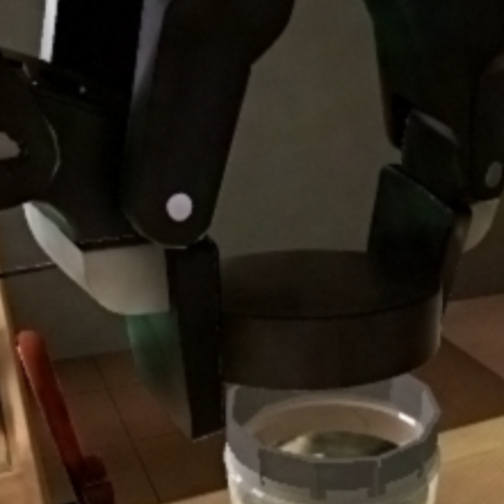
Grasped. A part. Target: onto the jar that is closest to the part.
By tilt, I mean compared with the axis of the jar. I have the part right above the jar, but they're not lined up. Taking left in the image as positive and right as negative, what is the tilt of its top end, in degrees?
4°

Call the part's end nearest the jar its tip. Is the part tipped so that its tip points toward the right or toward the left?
Its tip points toward the right.

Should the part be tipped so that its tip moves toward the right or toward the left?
Its tip should move toward the left.

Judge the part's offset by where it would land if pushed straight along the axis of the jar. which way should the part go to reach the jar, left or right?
right

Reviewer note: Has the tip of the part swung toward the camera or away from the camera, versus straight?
The tip has swung 4° toward the camera.

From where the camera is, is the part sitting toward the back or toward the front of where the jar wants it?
back
